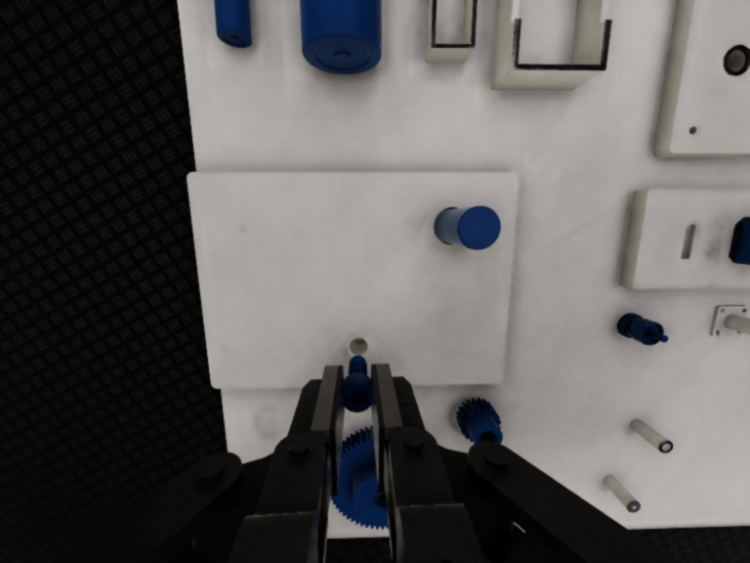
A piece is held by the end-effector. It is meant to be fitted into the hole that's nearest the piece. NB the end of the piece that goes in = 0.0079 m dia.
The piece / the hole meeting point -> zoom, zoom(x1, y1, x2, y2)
zoom(320, 320, 420, 420)
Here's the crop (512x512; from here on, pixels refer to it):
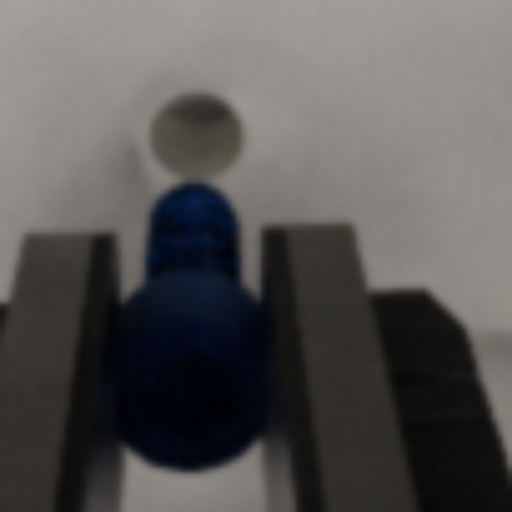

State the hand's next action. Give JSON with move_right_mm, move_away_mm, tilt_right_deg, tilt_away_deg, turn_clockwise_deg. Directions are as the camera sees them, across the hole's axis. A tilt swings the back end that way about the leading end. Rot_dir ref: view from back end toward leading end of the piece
{"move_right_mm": -0.2, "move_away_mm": -1.6, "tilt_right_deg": -1, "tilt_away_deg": 0, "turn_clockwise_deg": 0}

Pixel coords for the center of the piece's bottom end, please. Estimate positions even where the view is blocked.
(193, 223)

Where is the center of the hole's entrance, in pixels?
(196, 137)

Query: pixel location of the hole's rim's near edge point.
(199, 94)

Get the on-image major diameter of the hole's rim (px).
92

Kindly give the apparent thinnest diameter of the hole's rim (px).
85

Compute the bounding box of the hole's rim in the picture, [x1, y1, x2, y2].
[150, 94, 242, 179]

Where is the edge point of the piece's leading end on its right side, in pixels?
(238, 225)

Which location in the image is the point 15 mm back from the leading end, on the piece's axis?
(192, 308)

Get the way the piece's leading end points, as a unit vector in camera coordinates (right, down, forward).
[-0.05, -0.19, 0.98]

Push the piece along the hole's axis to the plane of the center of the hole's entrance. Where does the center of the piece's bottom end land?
(198, 153)
